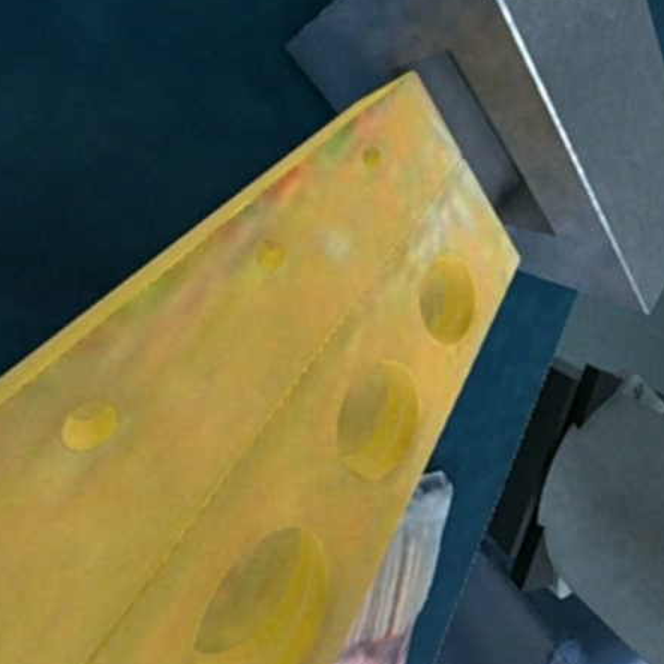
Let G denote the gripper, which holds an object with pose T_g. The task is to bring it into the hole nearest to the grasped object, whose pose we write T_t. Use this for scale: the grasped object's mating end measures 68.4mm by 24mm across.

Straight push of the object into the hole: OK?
No. Tilt the object's back end 19° further from the camera, pivoting on its leading end. Turn it 5° clockwise, as seen from its back end. Move the object 4 mm to the right and 7 mm nearer to the camera. Then slide it straight in.
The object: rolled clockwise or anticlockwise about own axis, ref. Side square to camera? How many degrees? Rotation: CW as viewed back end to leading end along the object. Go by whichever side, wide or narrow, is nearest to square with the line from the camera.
Clockwise, 32°
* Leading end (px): (440, 179)
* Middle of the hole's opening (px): (475, 156)
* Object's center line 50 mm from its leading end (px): (347, 299)
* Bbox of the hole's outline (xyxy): [387, 48, 557, 236]
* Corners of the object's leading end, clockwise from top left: (359, 99), (415, 68), (521, 258), (458, 257)
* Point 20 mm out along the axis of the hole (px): (437, 204)
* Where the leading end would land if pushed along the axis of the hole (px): (457, 157)
